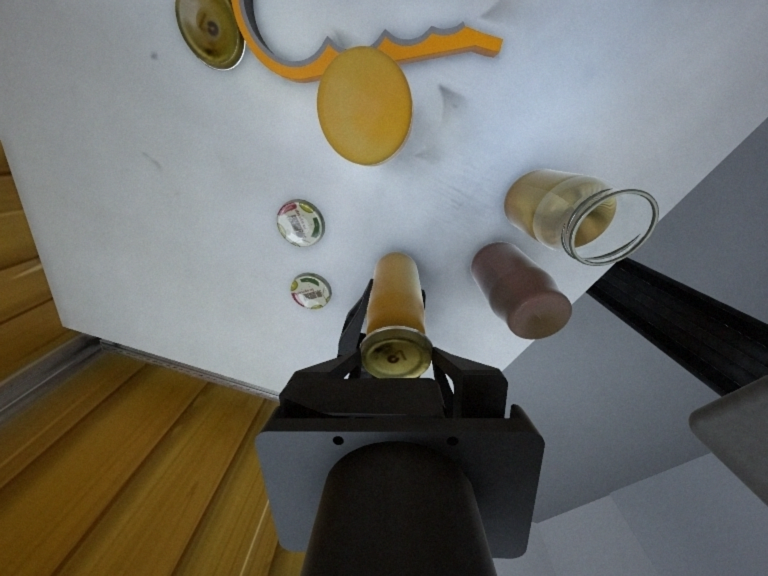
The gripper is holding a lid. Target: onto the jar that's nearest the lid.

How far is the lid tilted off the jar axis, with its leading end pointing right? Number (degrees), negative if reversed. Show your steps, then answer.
Leading end at (396, 351)
10 mm back along its center line: (396, 361)
If it were straight, that would be at (396, 360)
The difference has a component of 0.3 px right
At about 1.31 px/mm, that's 0.3 / 1.31 = 0.2 mm
Its back end leans asin(0.2 / 10) = 1° that way, so its leading end points left
=> -1
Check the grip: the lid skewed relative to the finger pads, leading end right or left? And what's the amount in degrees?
0°
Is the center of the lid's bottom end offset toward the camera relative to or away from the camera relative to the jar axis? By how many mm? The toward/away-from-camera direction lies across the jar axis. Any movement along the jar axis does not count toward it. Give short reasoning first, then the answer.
Leading end at (396, 351), jar at (395, 340)
Gap along the axis ≈ 15.3 mm
Pushed straight on, it lands at (396, 338)
Its miss has a component of 2.1 px toward the camera
Scale that way ≈ 0.88 px/mm
Offset = 2.1 / 0.88 = 2.4 mm
=> Toward, 2.4 mm
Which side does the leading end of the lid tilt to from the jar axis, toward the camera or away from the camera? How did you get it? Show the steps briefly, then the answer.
If it were straight, the lid would be seen about 45° from end-on
It's seen about 49° from end-on
Its back end leans 49 - 45 = 4° away from the camera, so its leading end points toward the camera
=> Toward
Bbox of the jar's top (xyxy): [368, 318, 423, 360]
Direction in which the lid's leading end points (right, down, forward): [0.03, -0.57, 0.82]
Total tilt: 5°
